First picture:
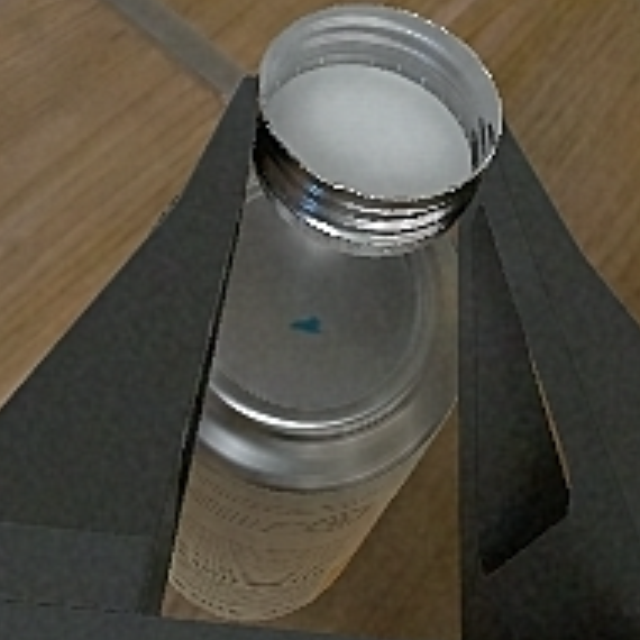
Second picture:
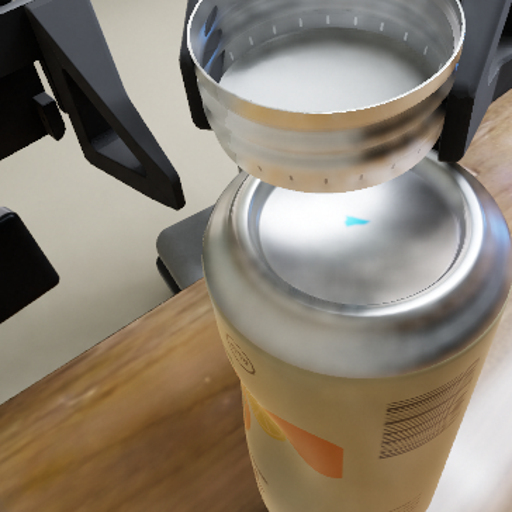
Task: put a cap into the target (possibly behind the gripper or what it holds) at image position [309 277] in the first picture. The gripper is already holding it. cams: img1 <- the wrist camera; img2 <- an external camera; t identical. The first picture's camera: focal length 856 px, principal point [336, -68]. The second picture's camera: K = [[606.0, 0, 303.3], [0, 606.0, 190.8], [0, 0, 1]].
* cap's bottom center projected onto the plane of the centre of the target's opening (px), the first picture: [335, 244]
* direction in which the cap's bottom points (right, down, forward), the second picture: [0.06, 0.63, 0.77]
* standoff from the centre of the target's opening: 31.4 mm
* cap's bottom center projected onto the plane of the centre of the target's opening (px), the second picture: [328, 232]
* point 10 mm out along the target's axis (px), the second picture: [358, 176]
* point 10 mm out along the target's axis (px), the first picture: [315, 252]
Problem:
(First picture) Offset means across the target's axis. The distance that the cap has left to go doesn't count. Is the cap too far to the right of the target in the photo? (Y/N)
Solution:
Y
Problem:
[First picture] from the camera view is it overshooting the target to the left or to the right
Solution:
to the right
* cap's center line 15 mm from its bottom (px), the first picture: [378, 99]
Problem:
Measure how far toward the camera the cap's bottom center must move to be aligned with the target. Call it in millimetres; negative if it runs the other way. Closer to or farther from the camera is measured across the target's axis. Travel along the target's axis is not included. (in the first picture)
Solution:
7.8
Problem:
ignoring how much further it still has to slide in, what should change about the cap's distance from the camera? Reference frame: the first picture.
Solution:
make it closer
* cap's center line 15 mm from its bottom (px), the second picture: [324, 30]
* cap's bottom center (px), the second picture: [327, 108]
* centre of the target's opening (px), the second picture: [357, 210]
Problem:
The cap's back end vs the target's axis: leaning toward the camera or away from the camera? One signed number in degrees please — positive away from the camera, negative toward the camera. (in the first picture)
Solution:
4.5
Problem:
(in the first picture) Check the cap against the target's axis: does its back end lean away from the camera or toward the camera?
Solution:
away
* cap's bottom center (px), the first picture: [361, 157]
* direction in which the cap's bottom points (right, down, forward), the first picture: [-0.16, 0.77, 0.62]
